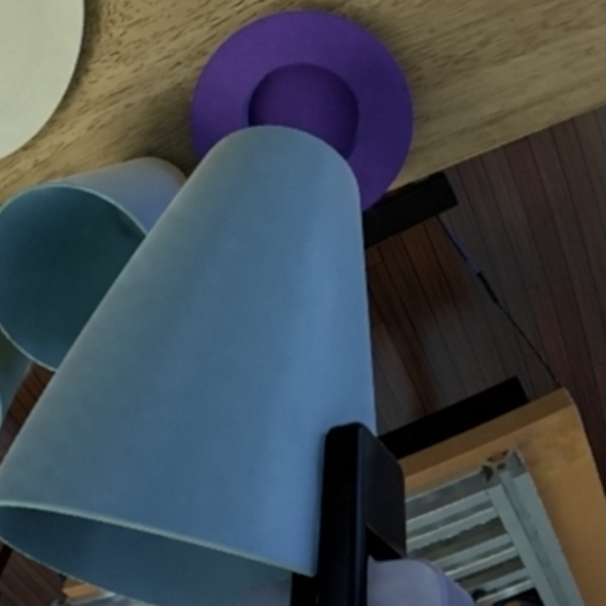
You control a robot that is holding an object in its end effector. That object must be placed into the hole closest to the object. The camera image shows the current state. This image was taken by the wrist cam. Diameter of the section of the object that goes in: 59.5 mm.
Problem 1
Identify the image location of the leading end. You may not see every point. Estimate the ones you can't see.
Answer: (279, 189)
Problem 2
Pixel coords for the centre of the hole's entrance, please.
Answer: (301, 122)
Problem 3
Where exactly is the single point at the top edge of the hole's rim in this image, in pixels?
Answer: (300, 63)
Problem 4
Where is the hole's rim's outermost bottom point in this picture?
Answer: (302, 180)
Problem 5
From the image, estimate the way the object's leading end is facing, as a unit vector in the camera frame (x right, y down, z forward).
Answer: [0.11, -0.75, 0.65]
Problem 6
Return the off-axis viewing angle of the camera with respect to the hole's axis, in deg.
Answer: 8.8°
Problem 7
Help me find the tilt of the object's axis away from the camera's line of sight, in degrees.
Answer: 41.0°
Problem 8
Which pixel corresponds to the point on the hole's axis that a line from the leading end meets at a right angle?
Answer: (285, 172)
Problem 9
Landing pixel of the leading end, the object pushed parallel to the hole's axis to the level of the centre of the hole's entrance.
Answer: (296, 133)
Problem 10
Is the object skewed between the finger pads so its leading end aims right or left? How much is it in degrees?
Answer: right, 7.3°
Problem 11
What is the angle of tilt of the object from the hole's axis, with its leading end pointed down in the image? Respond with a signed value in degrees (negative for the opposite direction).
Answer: -24.2
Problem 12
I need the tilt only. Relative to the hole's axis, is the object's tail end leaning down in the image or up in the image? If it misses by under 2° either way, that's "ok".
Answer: down
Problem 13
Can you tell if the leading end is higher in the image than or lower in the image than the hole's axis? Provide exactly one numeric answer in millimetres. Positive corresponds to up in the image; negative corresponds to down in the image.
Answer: -5.8
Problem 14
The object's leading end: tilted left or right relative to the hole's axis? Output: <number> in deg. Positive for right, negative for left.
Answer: +7.5
